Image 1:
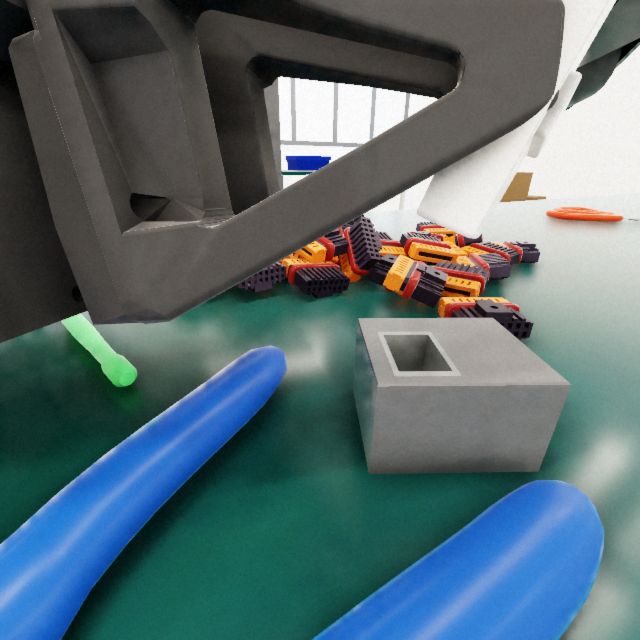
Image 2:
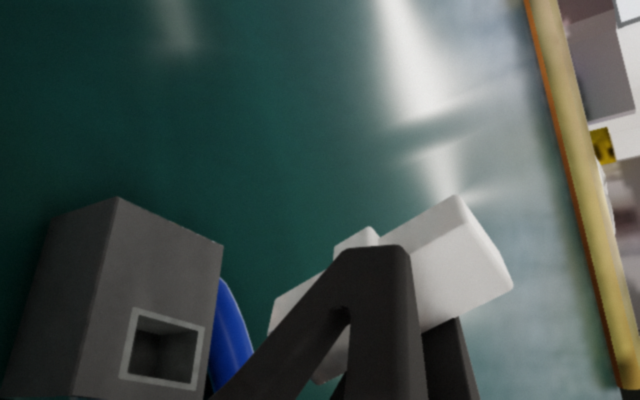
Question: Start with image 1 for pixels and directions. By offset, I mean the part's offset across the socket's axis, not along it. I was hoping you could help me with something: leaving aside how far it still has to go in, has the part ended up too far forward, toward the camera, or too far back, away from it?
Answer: forward

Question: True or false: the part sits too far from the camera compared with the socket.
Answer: False

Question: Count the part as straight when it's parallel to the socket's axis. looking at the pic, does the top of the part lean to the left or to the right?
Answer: right

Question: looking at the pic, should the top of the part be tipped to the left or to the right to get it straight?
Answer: left

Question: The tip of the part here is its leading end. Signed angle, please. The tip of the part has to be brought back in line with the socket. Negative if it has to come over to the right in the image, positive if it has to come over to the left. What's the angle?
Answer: -20°

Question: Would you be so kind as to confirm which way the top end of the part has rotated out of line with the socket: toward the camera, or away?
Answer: Away

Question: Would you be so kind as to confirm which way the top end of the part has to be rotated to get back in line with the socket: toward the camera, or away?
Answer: Toward

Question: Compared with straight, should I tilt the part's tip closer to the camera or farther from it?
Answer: Farther from the camera.

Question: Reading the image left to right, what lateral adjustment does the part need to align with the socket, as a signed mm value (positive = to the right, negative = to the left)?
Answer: -3 mm
